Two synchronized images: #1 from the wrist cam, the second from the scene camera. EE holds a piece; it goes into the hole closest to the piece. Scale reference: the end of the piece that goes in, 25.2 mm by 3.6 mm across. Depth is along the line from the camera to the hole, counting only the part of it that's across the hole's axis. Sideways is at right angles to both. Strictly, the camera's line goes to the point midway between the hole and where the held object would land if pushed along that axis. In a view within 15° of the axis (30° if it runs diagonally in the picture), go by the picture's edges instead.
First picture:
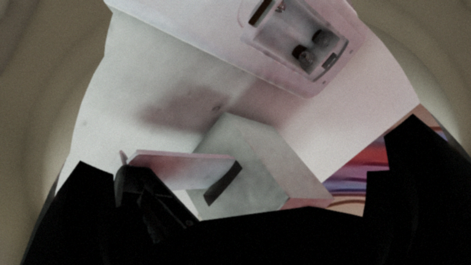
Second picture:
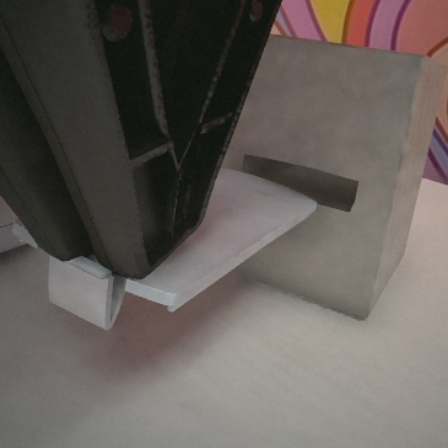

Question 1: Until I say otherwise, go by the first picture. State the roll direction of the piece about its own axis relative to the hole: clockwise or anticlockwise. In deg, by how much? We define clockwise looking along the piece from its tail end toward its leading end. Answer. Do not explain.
clockwise, 6°
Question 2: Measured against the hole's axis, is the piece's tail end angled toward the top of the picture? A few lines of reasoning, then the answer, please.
Leading end at [223, 172]
50 mm back along its center line: [144, 172]
If it were straight, that would be at [145, 164]
The difference has a component of 7.8 px toward the bottom of the picture
At about 2.45 px/mm, that's 7.8 / 2.45 = 3.2 mm
Its tail end leans asin(3.2 / 50) = 4° that way, so its leading end points toward the top of the picture
Final answer: no
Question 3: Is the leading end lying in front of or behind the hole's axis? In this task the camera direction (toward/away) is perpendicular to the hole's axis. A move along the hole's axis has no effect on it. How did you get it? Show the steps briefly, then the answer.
The first picture: leading end at [223, 172], hole at [221, 182]
The second picture: leading end at [272, 186], hole at [296, 181]
Let g be the gap along the axis, d the offset away from the first picture's camera, and s the offset downward in the first picture
s ≈ -5.4 mm
In the first picture it looks -0.6 mm out along the axis: 0.65 g + 0.76 d + 0.02 s = -0.6
In the second picture it looks -1.2 mm across the axis (down is positive): 0.99 d - 0.14 s = -1.2
Solving: g = 1.6 mm, d = -2.0 mm
Final answer: in front
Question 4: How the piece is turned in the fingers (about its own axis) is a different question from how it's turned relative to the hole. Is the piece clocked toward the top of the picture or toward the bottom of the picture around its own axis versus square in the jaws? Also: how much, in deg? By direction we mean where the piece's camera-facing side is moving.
down, 5°
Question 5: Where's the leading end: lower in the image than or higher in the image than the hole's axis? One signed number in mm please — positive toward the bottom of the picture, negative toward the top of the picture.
-5.4
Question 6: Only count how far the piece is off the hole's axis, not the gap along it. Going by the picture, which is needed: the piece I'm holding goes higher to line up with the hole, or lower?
lower
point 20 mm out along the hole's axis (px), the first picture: [195, 181]
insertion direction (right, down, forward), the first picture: [0.62, 0.15, 0.77]
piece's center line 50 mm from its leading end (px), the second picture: [143, 241]
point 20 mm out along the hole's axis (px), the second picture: [258, 198]
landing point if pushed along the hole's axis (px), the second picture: [275, 185]
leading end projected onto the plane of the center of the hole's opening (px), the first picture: [225, 172]
